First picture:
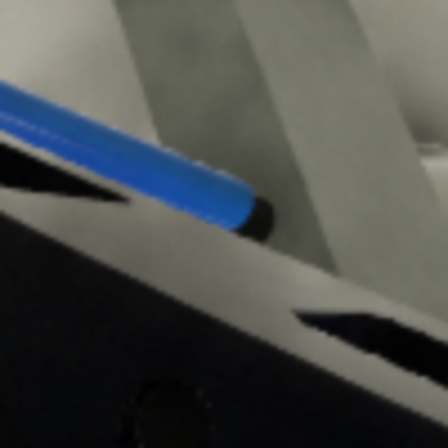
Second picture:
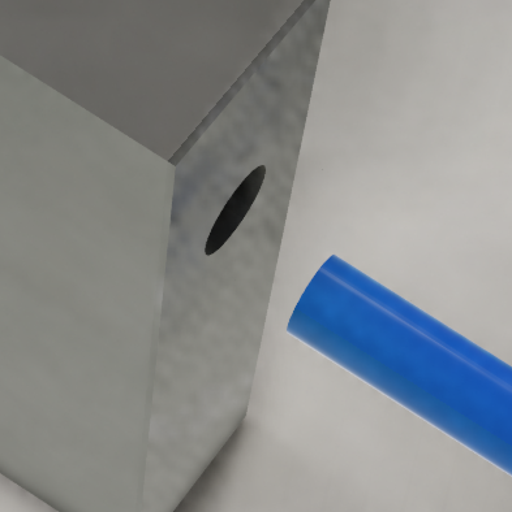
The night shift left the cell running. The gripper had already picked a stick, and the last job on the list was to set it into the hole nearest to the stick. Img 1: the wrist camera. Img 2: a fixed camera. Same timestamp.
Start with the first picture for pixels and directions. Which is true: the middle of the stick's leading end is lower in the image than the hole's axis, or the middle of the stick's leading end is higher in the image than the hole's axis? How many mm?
higher, 2 mm
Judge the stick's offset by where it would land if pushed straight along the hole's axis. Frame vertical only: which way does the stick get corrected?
Toward the bottom
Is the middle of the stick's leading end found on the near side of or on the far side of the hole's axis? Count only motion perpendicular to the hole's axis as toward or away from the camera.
near side
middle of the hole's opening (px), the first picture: (250, 225)
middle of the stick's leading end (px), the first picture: (233, 205)
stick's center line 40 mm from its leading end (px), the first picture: (56, 133)
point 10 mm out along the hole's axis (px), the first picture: (212, 210)
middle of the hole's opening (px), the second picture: (235, 210)
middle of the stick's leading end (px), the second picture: (310, 292)
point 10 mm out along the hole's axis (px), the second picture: (328, 269)
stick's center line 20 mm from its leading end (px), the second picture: (501, 416)
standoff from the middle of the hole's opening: 10 mm
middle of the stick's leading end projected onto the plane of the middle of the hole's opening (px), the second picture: (213, 231)
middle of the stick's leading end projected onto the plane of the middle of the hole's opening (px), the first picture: (271, 220)
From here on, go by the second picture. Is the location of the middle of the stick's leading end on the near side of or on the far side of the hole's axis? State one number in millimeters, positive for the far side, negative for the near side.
-3
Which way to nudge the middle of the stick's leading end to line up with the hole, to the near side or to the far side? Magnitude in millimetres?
far side, 3 mm
